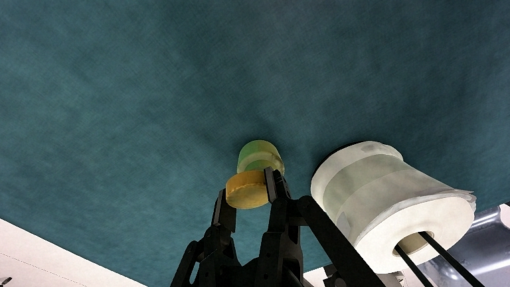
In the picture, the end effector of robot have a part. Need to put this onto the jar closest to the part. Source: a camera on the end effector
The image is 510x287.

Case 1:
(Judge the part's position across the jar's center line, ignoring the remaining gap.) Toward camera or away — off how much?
8.3 mm toward the camera.

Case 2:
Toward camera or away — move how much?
8.3 mm away from the camera.

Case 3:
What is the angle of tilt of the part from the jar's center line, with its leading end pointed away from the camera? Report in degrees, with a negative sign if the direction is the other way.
-18

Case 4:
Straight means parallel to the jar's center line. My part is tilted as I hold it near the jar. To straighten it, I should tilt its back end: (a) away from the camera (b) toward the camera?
b

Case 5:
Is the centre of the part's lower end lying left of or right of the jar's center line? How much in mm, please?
13.8 mm left

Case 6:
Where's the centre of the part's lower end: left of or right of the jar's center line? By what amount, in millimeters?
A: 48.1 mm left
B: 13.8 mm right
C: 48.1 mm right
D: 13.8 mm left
D

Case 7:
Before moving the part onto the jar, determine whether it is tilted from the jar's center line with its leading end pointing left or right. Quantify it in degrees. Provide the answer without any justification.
6° left
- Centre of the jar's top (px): (262, 182)
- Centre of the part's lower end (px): (249, 184)
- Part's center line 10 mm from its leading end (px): (250, 193)
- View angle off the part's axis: 59°
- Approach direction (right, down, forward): [-0.05, -0.45, 0.89]
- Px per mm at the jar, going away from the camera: 0.7
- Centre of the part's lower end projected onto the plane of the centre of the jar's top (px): (249, 177)
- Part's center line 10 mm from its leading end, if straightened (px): (249, 191)
